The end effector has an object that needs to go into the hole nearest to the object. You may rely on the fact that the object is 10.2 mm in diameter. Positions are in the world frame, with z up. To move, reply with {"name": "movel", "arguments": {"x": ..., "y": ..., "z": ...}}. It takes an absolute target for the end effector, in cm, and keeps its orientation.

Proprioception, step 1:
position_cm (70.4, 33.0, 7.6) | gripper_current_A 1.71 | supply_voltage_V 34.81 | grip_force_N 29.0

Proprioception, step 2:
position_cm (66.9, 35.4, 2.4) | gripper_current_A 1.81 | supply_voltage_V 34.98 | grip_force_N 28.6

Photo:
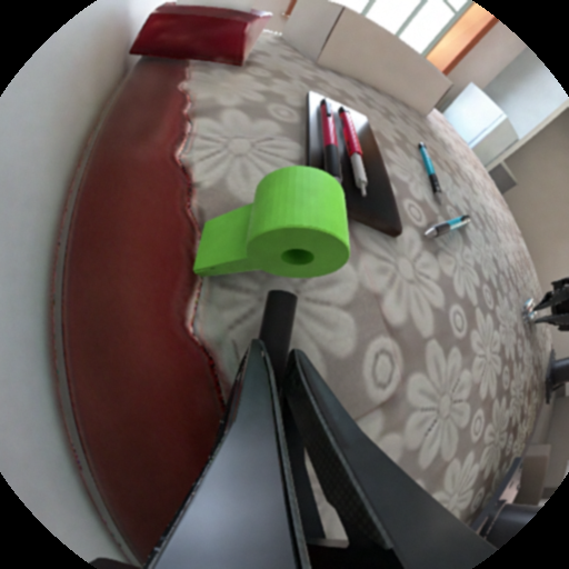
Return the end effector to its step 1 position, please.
{"name": "movel", "arguments": {"x": 70.4, "y": 33.0, "z": 7.6}}
